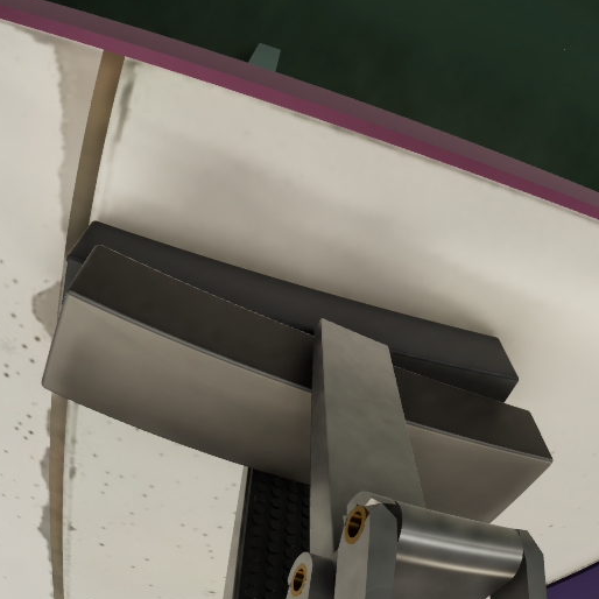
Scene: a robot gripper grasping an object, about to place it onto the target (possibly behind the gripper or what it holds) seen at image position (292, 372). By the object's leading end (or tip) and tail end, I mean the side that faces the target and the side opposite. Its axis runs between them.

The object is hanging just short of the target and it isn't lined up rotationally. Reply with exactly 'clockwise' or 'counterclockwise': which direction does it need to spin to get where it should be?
counterclockwise
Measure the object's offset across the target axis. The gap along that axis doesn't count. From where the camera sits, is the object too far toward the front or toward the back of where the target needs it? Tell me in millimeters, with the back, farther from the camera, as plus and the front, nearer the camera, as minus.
+1.6 mm
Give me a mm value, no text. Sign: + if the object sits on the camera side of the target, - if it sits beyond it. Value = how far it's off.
-1.6
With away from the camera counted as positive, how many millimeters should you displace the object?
-1.6 mm
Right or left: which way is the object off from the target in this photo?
It's off to the right.
